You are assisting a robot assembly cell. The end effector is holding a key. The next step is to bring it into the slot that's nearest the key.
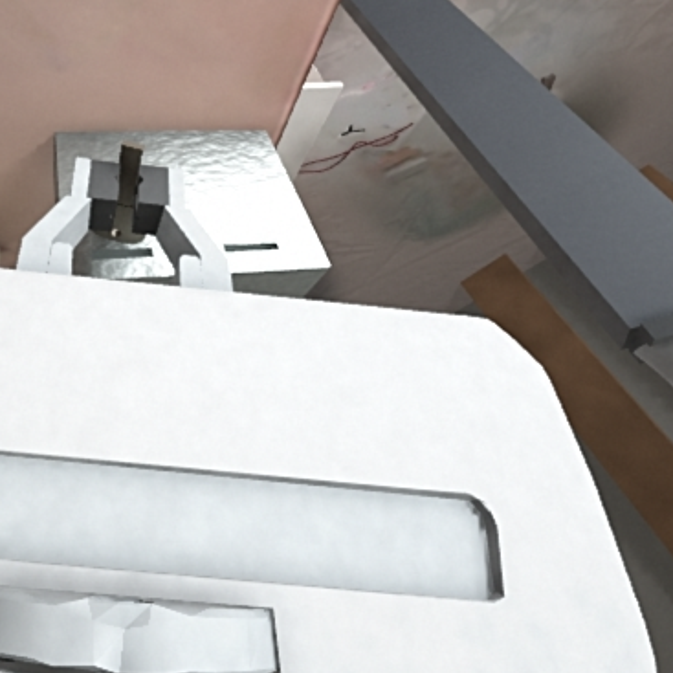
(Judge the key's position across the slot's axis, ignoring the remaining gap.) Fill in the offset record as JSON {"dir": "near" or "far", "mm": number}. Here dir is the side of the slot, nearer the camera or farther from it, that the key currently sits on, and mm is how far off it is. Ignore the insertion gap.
{"dir": "far", "mm": 5}

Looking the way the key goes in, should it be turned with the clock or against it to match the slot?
Against it

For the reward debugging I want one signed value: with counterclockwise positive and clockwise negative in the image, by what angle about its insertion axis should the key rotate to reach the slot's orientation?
20.8°

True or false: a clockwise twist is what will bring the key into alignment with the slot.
False

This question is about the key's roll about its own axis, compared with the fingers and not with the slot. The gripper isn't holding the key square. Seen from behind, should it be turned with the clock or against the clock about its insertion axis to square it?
It should be turned against the clock.

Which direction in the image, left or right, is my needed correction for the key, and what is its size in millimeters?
Right, 4 mm

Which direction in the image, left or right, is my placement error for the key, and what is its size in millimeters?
Left, 4 mm

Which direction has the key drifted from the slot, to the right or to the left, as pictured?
It has drifted to the left.
